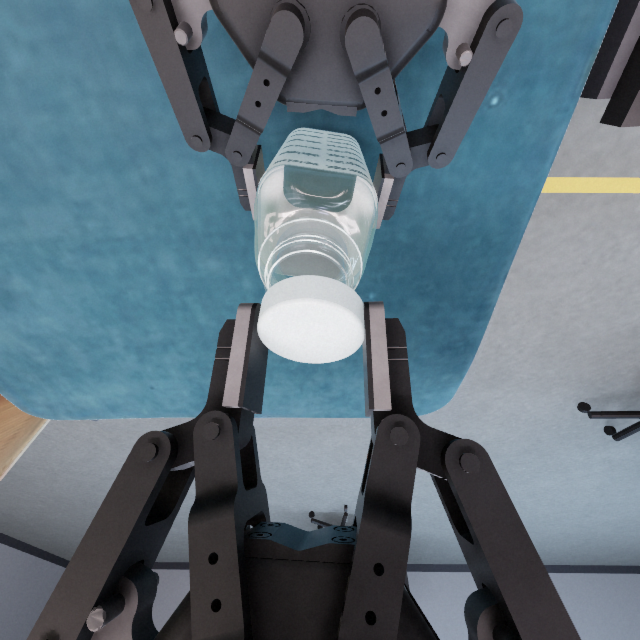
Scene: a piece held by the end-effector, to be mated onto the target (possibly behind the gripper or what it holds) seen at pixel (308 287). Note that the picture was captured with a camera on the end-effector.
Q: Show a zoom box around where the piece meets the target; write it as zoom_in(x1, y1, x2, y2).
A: zoom_in(250, 200, 410, 360)
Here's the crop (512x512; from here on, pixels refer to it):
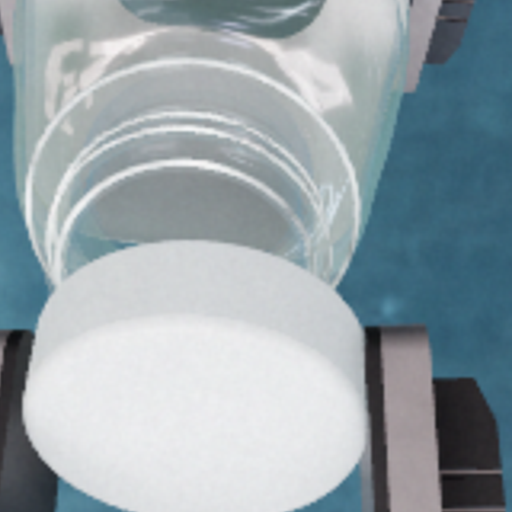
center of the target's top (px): [185, 281]

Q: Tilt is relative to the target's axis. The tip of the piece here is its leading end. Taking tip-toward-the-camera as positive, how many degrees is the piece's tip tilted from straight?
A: 12 degrees

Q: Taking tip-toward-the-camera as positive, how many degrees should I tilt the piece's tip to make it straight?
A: -12 degrees
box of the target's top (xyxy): [54, 160, 319, 382]

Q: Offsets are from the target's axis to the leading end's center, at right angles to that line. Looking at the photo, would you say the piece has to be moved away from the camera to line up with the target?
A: No

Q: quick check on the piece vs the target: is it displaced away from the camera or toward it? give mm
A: away from the camera, 6 mm
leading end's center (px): [201, 359]
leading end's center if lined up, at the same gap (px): [182, 318]
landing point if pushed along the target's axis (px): [203, 321]
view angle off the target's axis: 34 deg

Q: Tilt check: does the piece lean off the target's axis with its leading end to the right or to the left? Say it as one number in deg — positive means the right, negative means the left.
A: 1
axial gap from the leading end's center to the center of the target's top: 8 mm
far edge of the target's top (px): [178, 383]
